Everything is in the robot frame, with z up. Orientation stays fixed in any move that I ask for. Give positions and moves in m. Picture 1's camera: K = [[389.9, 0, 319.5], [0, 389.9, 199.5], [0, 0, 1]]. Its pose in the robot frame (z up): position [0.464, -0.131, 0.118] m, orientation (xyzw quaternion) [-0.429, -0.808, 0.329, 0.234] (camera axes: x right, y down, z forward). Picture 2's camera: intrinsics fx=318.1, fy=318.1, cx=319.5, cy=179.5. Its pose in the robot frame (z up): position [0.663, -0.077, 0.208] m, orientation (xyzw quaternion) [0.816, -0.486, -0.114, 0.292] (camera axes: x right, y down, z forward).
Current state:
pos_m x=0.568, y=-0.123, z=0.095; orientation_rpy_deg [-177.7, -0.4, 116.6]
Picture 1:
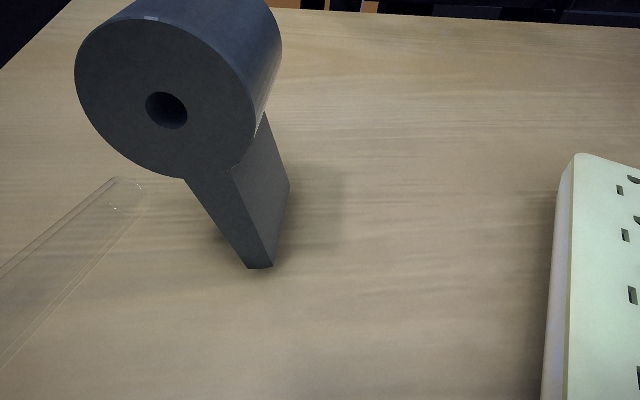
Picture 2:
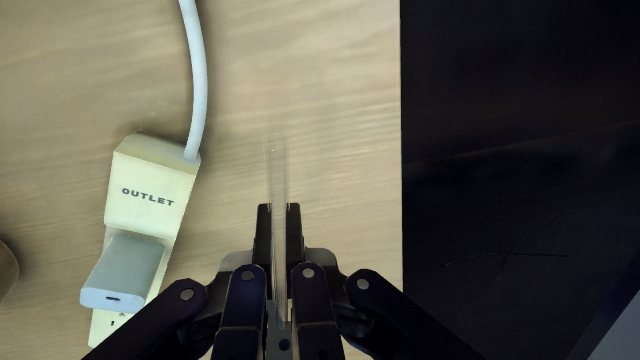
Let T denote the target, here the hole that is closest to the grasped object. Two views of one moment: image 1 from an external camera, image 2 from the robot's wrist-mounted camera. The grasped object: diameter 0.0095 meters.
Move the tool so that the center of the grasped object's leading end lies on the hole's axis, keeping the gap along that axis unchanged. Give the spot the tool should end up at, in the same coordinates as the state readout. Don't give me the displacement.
x=0.569, y=-0.125, z=0.099
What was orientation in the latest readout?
[-177.7, -0.4, 116.6]
